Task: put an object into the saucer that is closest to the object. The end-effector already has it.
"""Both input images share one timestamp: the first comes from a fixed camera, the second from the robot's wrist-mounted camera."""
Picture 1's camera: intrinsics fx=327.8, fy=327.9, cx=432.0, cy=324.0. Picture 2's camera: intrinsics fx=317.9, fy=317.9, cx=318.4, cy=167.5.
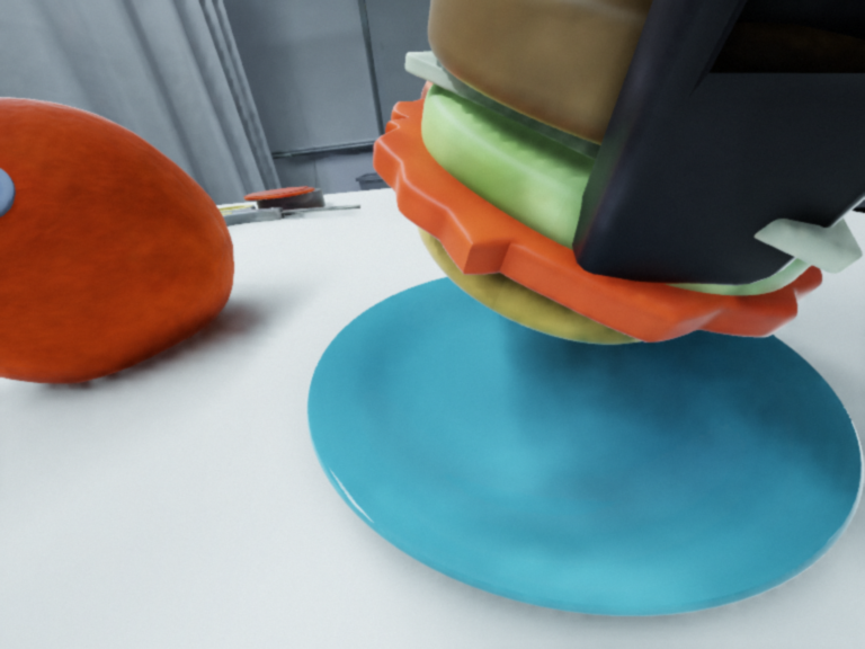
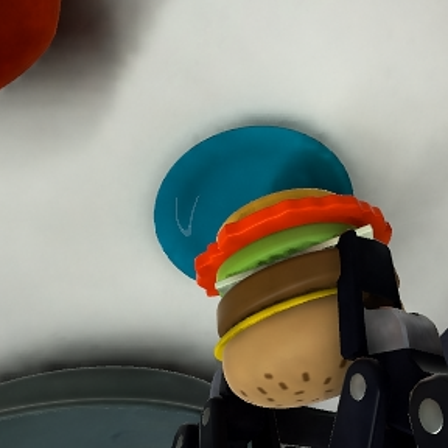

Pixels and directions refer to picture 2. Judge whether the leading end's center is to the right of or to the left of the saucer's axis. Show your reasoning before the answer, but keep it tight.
Leading end at (286, 226), saucer at (261, 218)
Gap along the axis ≈ 18.5 mm
Pushed straight in, it lands at (281, 205)
Its miss has a component of 22.2 px to the right
Scale that way ≈ 2.0 px/mm
Offset = 22.2 / 2.0 = 11.1 mm
=> Right
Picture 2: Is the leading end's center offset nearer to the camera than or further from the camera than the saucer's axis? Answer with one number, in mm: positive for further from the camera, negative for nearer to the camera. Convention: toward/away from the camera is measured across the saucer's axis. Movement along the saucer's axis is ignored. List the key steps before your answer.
Picture 2: leading end at (286, 226), saucer at (261, 218)
Picture 1: leading end at (545, 245), saucer at (527, 340)
Let g be the gap along the axis, d the offset away from picture 2's camera, and s the offset to the right in picture 2
s ≈ 11.1 mm
In picture 2 it looks 5.5 mm out along the axis: 0.55 g + 0.83 d - 0.05 s = 5.5
In picture 1 it looks 21.9 mm out along the axis: 0.85 g - 0.33 d + 0.41 s = 21.9
Solving: g = 18.5 mm, d = -5.0 mm
=> -5.0
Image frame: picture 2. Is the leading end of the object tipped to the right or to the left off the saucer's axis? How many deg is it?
Left, 1°
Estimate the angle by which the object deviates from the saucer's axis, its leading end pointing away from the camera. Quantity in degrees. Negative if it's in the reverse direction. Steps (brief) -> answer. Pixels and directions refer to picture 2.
If it were straight, the object would be seen about 36° from end-on
It's seen about 60° from end-on
Its tail end leans 60 - 36 = 24° further from the camera, so its leading end points nearer to the camera
=> -24
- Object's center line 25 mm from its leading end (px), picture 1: (604, 126)
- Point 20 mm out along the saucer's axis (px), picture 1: (531, 255)
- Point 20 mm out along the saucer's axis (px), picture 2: (264, 242)
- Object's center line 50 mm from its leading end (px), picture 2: (313, 346)
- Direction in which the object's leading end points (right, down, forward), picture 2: [-0.25, -0.74, 0.62]
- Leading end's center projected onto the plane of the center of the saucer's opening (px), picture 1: (540, 316)
